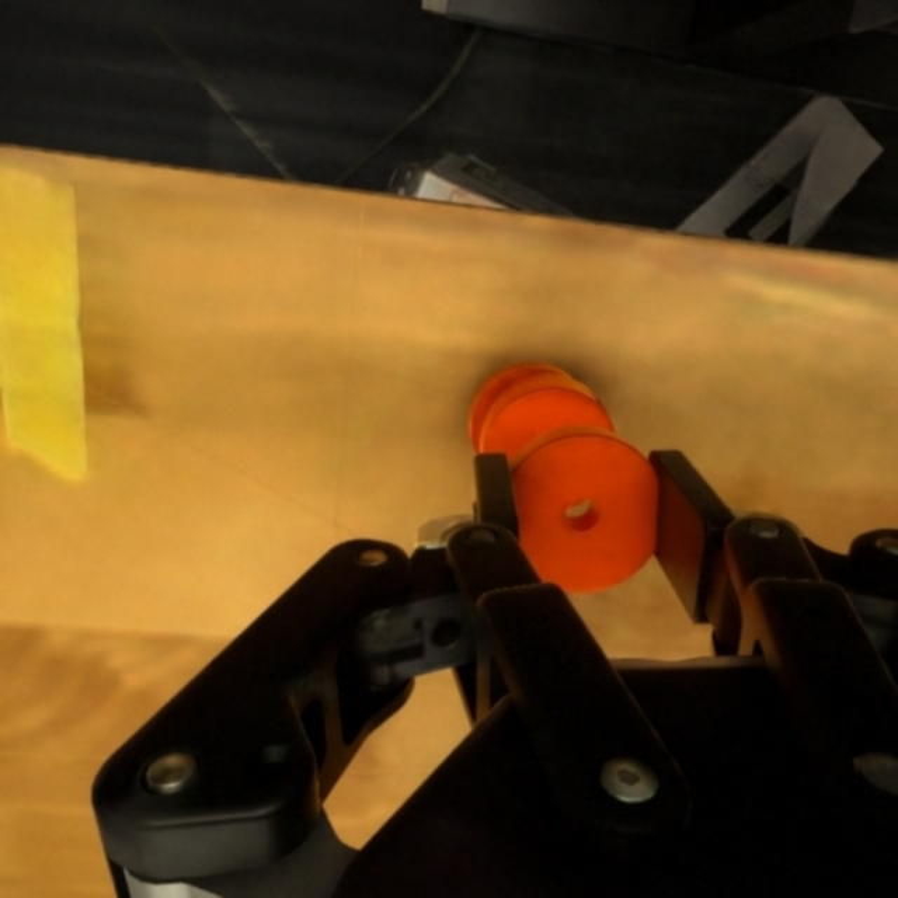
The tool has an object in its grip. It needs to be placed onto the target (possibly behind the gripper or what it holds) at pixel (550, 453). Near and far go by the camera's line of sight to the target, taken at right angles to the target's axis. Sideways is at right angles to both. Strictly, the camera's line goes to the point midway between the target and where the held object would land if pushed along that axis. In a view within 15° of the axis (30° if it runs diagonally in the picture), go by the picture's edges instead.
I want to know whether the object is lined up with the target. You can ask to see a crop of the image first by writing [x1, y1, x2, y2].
[420, 350, 710, 640]
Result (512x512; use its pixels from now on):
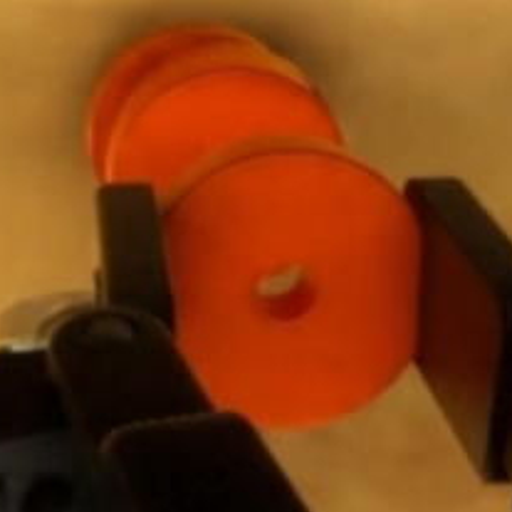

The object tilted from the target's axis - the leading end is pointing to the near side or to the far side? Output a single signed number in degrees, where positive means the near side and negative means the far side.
-8

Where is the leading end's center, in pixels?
(274, 269)

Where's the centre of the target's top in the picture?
(231, 183)

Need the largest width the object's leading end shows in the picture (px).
283 px

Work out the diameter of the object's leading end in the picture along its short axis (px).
264 px

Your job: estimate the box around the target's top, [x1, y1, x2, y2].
[111, 68, 349, 291]

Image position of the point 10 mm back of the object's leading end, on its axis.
(287, 293)

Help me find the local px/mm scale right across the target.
6.5

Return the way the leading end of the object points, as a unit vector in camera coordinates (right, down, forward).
[0.00, -0.24, 0.97]

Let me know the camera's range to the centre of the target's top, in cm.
20.5 cm

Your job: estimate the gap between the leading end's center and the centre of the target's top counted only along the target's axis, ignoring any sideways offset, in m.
0.0322 m

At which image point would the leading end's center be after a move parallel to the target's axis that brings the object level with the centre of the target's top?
(228, 181)
